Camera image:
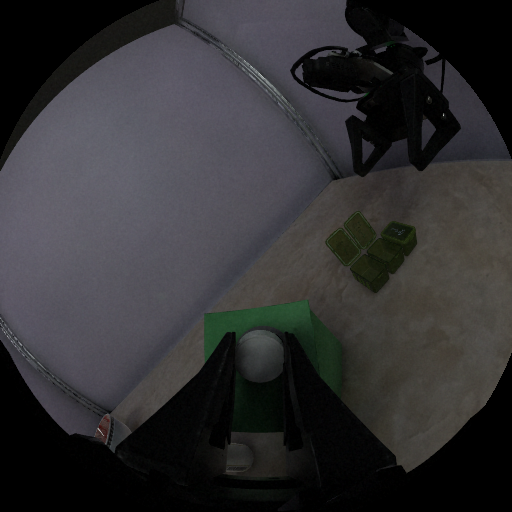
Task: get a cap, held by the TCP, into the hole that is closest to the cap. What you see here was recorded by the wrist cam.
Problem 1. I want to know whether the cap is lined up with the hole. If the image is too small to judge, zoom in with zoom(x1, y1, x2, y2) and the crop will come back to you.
zoom(210, 290, 310, 390)
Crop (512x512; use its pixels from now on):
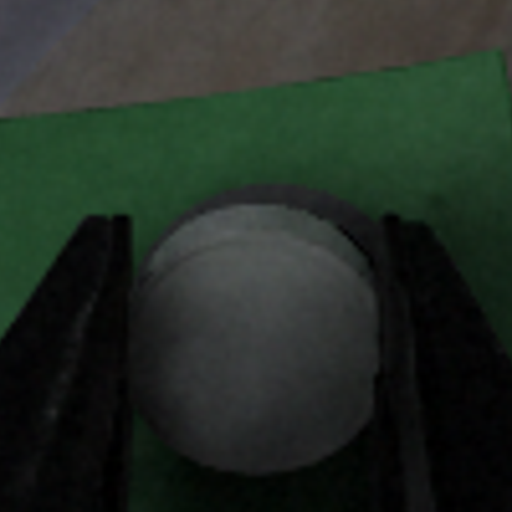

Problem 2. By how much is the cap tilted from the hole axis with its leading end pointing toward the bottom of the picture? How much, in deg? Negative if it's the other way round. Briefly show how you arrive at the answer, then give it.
Leading end at [257, 321]
10 mm back along its center line: [256, 350]
If it were straight, that would be at [238, 319]
The difference has a component of 30.9 px toward the bottom of the picture
At about 9.13 px/mm, that's 30.9 / 9.13 = 3.4 mm
Its tail end leans asin(3.4 / 10) = 20° that way, so its leading end points toward the top of the picture
Answer: -20

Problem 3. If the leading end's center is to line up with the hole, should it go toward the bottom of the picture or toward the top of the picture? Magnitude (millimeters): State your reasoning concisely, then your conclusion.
Leading end at [257, 321], hole at [268, 325]
Gap along the axis ≈ 7.2 mm
Pushed straight in, it lands at [269, 322]
Its miss has a component of 3.3 px toward the top of the picture
Scale that way ≈ 7.89 px/mm
Offset = 3.3 / 7.89 = 0.4 mm
Answer: Down, 0.4 mm

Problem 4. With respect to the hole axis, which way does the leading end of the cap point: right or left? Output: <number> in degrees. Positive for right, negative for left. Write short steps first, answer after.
Leading end at [257, 321]
10 mm back along its center line: [256, 350]
If it were straight, that would be at [238, 319]
The difference has a component of 16.3 px right
At about 9.36 px/mm, that's 16.3 / 9.36 = 1.7 mm
Its tail end leans asin(1.7 / 10) = 10° that way, so its leading end points left
Answer: -10

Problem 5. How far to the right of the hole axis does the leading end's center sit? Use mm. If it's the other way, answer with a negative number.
0.2
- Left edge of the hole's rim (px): [148, 325]
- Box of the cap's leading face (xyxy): [133, 204, 382, 429]
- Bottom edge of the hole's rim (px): [268, 445]
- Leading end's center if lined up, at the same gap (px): [256, 324]
